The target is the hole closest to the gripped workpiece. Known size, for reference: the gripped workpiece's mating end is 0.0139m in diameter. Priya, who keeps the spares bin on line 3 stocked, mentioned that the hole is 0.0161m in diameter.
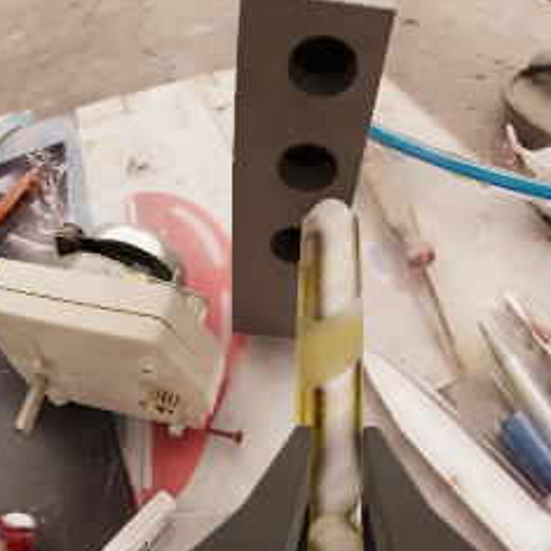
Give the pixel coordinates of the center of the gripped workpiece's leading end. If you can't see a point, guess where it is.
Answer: [331, 205]

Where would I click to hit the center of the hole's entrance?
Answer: [307, 168]

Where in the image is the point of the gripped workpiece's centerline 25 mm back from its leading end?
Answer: [330, 302]

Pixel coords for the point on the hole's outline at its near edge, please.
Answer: [307, 143]

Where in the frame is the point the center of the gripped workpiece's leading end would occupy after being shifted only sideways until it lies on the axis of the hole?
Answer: [305, 205]

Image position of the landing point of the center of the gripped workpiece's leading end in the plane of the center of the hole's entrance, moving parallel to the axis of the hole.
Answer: [331, 168]

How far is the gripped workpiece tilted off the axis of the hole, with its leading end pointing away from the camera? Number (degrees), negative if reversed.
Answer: -16

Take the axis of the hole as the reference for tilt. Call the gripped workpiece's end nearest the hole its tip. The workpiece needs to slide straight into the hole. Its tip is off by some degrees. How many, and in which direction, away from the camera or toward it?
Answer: 16 degrees, toward the camera.

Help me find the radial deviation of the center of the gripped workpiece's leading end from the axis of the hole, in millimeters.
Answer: 6
